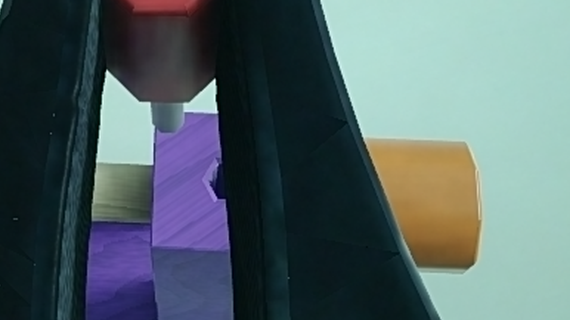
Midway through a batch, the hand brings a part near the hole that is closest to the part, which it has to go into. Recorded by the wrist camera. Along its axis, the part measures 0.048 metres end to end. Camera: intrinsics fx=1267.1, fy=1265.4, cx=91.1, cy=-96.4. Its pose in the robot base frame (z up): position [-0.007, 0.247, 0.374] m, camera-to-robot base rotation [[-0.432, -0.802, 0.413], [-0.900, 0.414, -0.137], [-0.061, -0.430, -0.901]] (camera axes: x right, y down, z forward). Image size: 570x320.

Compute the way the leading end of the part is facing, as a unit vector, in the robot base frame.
[-0.08, 0.03, -1.00]
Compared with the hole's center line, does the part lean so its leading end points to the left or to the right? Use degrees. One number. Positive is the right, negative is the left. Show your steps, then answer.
Leading end at (168, 126)
30 mm back along its center line: (164, 28)
If it were straight, that would be at (166, 50)
The difference has a component of 1.8 px to the left
At about 9.32 px/mm, that's 1.8 / 9.32 = 0.2 mm
Its top leans asin(0.2 / 30) = 0° that way
Answer: 0
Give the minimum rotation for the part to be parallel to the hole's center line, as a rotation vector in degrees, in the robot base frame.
[-2, -4, 0]
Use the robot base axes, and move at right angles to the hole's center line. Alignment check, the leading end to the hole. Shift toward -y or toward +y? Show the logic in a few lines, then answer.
Move to the right ≈ 9.2 mm, along [-0.43, -0.90, 0.00]
Move toward the bottom of the picture ≈ -2.7 mm, along [-0.90, 0.43, 0.00]
y: 9.2 × -0.9 + -2.7 × 0.43 = -9.4 mm
Answer: -y
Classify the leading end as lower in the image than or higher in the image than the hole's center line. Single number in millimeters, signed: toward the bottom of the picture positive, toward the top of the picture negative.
2.7
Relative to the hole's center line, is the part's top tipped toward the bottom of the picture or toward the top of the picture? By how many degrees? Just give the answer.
Up, 5°
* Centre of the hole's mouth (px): (228, 180)
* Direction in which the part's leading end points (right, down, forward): [0.07, 0.50, 0.86]
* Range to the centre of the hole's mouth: 20.7 cm
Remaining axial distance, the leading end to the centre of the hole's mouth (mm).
Can't tell exactly from nearly end-on: probably 34 to 56 mm. A side view would help.
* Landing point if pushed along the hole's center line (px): (170, 198)
